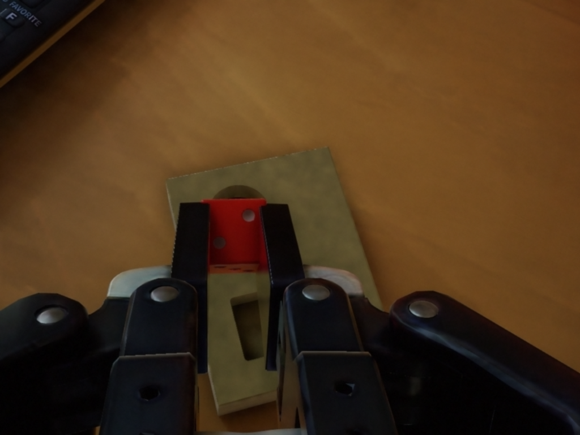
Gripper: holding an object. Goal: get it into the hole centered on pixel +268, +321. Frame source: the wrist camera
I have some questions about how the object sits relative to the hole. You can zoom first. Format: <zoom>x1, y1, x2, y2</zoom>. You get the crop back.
<zoom>90, 170, 350, 430</zoom>
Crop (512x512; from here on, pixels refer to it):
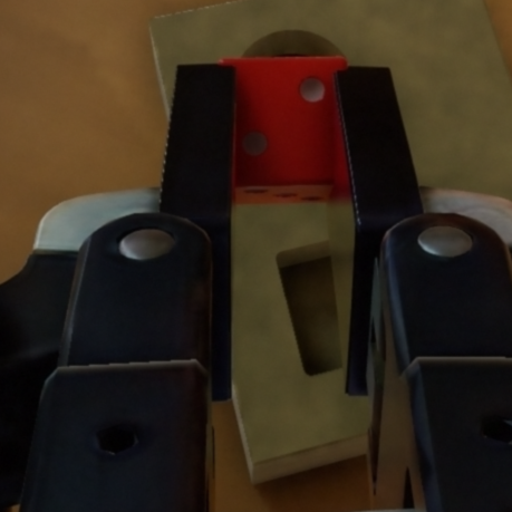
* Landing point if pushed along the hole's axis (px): (277, 218)
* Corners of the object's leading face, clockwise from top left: (221, 87), (340, 85), (344, 202), (222, 206)
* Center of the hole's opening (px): (352, 298)
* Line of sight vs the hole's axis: 14.6°
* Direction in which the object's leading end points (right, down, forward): [-0.09, 0.23, 0.97]

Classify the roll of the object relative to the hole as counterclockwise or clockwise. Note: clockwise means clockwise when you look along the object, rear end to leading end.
Clockwise

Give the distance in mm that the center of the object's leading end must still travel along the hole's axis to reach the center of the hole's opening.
Hard to tell from nearly end-on: probably 19 to 40 mm. A side view would settle it.
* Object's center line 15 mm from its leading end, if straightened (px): (285, 100)

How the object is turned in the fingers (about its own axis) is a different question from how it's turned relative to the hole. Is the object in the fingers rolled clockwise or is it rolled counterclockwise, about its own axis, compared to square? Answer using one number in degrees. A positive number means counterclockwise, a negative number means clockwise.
+1.1

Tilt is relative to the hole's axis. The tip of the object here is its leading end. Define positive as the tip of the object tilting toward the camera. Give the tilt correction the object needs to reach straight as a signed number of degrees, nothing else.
9.6

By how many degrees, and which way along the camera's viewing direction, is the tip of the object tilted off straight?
9.6° away from the camera

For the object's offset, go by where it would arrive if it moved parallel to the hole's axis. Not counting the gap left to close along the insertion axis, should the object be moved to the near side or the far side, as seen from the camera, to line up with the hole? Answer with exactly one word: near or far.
near
